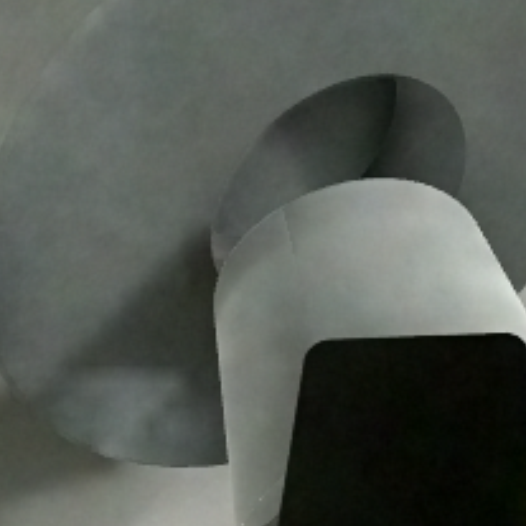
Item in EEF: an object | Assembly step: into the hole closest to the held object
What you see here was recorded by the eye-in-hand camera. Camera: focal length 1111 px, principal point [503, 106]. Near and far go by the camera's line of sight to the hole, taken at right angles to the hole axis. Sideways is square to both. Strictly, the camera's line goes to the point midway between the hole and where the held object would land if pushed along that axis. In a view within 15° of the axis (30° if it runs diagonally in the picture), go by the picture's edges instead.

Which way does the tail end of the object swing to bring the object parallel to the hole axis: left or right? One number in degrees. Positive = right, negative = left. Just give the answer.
+16
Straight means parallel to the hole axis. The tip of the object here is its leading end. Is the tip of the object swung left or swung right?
It's swung right.
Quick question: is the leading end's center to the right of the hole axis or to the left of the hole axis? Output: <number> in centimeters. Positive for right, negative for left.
-0.64
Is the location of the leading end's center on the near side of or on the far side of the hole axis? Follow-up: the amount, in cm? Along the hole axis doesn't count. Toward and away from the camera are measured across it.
0.16 cm to the far side
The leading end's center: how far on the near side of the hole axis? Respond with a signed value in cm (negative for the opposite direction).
-0.16
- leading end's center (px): [351, 277]
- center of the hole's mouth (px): [347, 200]
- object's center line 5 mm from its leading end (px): [360, 304]
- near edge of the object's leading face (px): [285, 198]
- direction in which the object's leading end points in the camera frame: [-0.33, -0.61, 0.72]
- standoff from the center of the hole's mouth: 1.00 cm
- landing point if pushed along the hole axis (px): [317, 235]
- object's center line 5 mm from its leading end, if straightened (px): [369, 299]
